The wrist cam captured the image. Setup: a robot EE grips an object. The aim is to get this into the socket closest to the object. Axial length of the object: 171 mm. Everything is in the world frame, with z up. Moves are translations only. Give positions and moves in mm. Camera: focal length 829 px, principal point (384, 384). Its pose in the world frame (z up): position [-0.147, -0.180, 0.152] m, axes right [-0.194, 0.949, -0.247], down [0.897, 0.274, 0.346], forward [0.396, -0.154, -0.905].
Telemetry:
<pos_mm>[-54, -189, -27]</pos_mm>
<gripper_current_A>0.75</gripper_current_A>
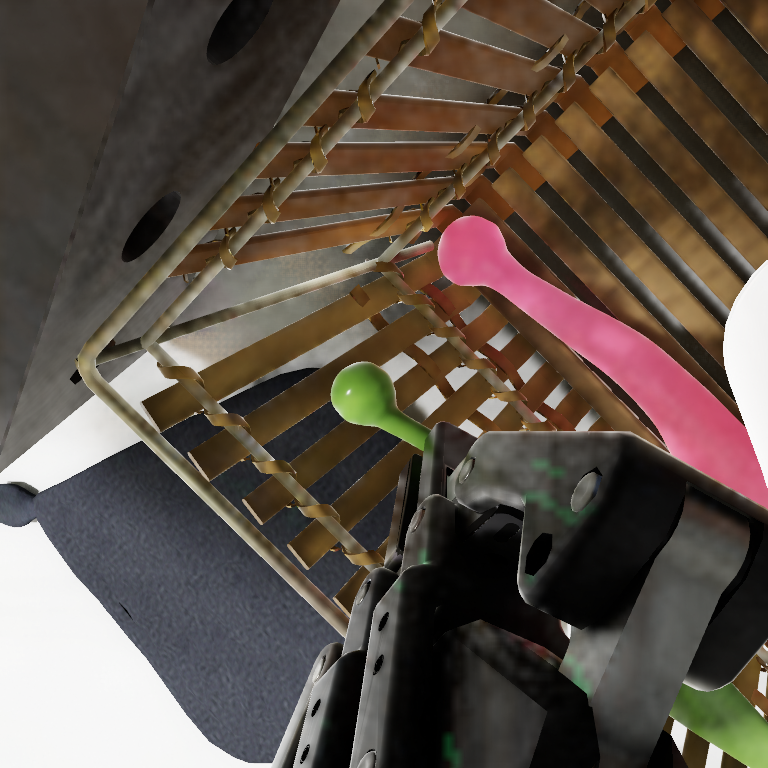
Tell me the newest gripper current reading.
0.75 A
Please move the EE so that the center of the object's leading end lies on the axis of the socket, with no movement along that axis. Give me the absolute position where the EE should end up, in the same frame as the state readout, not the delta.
[-53, -189, -22]
